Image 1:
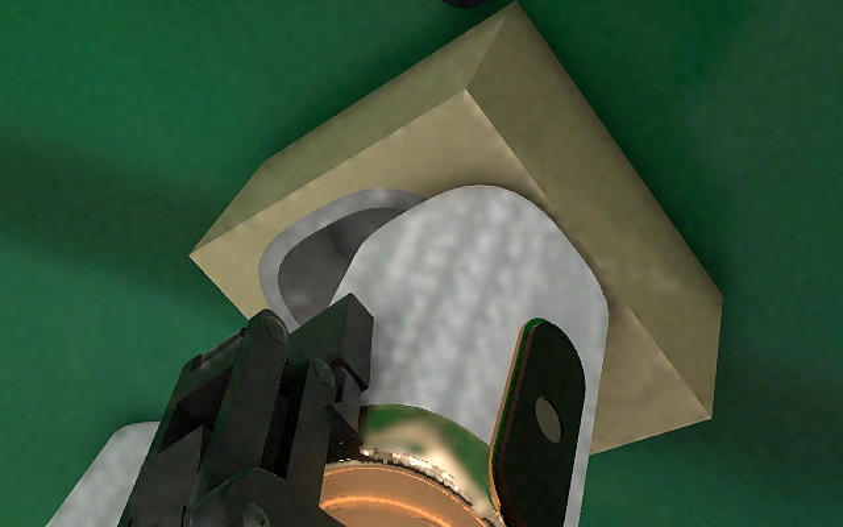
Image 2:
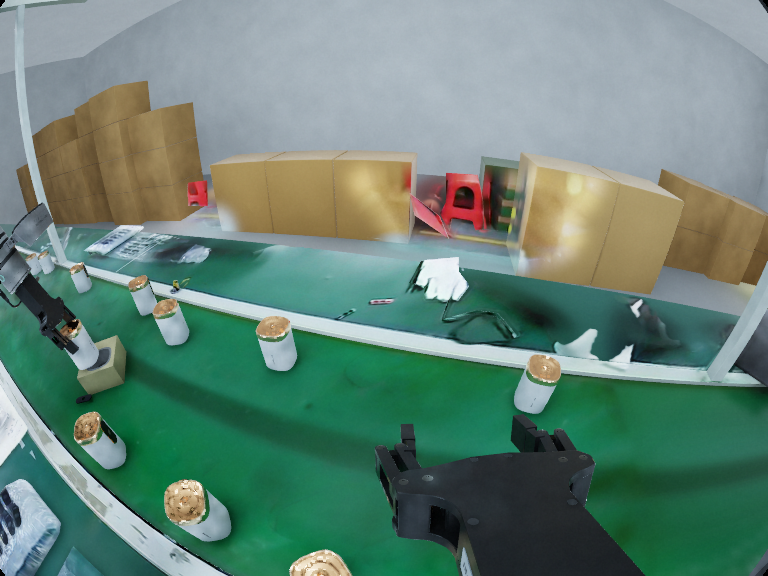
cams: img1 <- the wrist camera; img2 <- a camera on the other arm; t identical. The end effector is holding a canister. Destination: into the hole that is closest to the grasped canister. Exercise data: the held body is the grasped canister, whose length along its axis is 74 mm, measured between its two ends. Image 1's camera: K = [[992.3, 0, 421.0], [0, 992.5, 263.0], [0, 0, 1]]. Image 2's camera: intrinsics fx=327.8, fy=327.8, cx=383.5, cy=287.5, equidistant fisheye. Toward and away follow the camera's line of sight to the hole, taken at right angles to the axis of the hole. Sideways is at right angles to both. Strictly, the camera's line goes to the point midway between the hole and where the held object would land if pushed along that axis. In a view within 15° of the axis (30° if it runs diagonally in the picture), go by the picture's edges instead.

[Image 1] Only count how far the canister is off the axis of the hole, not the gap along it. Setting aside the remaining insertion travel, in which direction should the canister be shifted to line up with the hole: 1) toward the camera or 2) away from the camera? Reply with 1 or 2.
2
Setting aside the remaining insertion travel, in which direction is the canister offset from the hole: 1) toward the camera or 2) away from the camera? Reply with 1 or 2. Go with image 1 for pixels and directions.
1
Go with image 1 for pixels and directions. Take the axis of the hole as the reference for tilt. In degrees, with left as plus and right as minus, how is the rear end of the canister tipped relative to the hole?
-2°
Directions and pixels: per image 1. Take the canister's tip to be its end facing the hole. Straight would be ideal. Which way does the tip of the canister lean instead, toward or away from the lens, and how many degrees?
Away from the lens, 2°
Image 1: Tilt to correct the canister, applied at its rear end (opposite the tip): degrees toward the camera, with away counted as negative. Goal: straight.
-2°
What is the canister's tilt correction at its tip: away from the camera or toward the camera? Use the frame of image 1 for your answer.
The tip needs 2° toward the camera.
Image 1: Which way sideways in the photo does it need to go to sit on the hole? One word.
left
